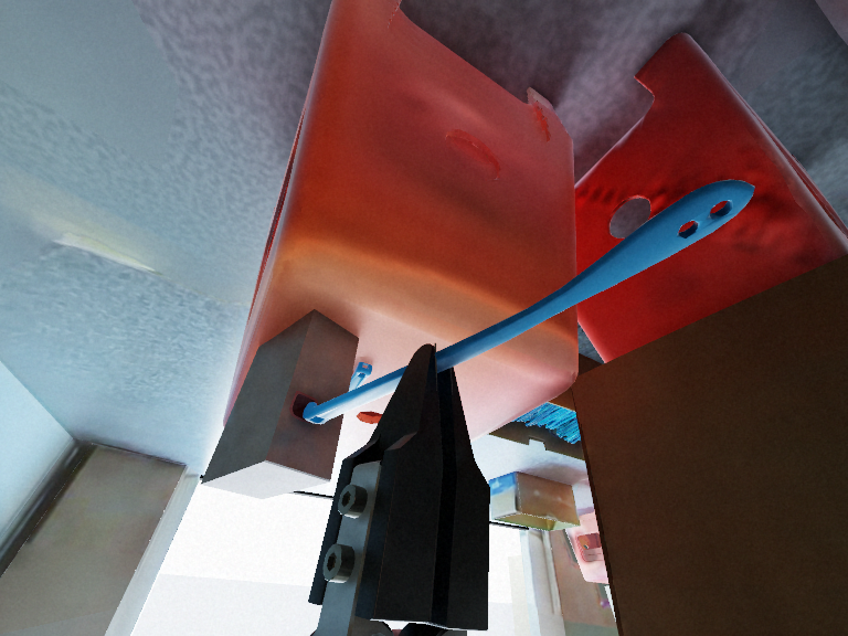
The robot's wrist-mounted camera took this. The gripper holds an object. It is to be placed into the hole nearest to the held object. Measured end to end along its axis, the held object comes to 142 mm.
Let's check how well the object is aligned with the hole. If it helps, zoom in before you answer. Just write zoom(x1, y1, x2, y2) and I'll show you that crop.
zoom(270, 350, 390, 470)
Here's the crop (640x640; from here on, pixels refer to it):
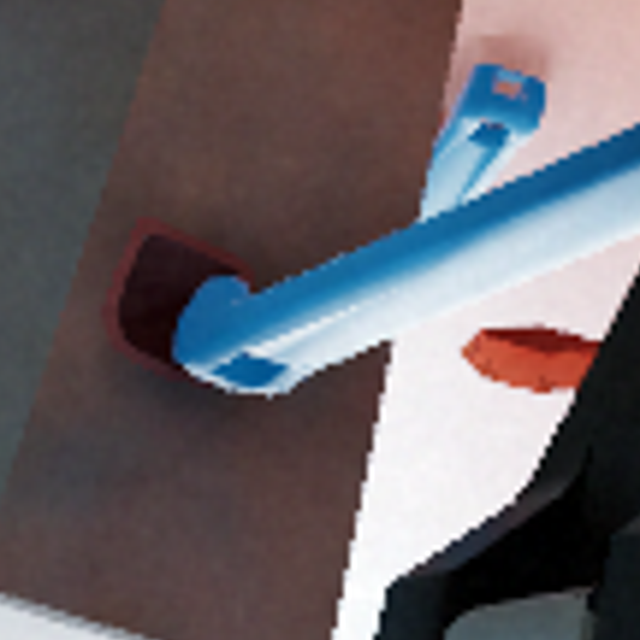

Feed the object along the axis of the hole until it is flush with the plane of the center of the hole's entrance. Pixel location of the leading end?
(209, 354)

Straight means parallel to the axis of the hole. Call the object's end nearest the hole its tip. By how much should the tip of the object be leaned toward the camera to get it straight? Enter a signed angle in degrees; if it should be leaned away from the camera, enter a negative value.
2°

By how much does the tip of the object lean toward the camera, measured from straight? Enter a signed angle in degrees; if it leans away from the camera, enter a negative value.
-2°

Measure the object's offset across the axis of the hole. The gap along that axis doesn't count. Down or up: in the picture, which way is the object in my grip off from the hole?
down

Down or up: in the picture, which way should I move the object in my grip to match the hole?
up

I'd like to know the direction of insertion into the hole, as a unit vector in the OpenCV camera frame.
[-0.76, 0.40, 0.52]

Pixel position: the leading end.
(219, 350)

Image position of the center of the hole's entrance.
(180, 305)

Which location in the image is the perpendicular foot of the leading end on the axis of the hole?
(190, 300)

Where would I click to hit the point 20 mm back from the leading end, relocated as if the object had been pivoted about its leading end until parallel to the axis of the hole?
(392, 276)

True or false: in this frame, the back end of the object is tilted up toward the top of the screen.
True

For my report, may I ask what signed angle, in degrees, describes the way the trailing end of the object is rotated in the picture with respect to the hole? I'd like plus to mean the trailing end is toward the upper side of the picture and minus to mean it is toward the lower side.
+3°

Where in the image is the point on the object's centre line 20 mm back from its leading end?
(378, 267)

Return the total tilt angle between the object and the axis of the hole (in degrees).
4
